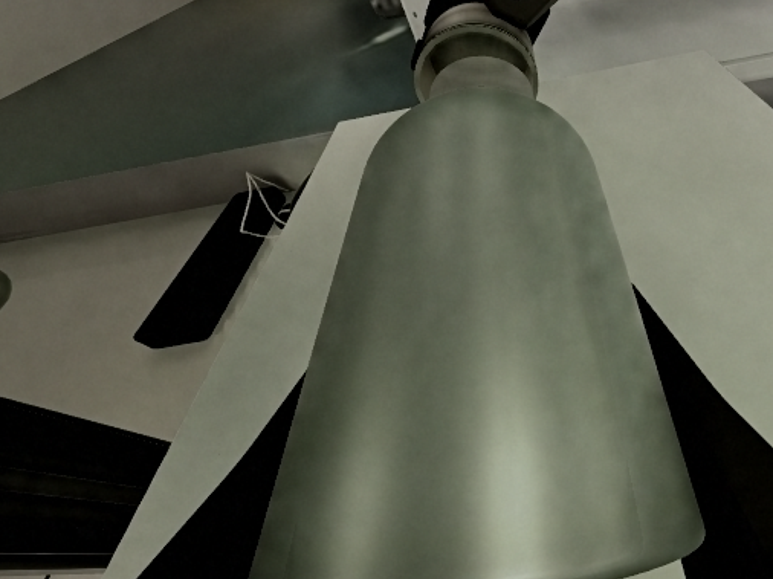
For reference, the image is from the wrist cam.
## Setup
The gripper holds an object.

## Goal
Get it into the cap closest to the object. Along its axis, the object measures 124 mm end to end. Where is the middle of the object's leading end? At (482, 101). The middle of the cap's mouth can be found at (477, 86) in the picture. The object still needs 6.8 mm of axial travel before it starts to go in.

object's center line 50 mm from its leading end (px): (484, 201)
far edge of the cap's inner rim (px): (474, 132)
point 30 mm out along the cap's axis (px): (473, 130)
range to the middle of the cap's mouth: 15.1 cm
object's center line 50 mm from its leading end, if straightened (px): (477, 191)
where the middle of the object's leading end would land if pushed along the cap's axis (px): (482, 93)
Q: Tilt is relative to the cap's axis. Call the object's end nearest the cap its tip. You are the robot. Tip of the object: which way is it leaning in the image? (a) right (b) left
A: b
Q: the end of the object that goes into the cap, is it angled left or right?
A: left
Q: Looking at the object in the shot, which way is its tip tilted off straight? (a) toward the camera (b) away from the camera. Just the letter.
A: a
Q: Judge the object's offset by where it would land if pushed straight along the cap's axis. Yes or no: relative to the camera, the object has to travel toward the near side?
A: Yes
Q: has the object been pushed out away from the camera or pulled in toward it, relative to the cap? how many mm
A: pushed out away from the camera, 3 mm
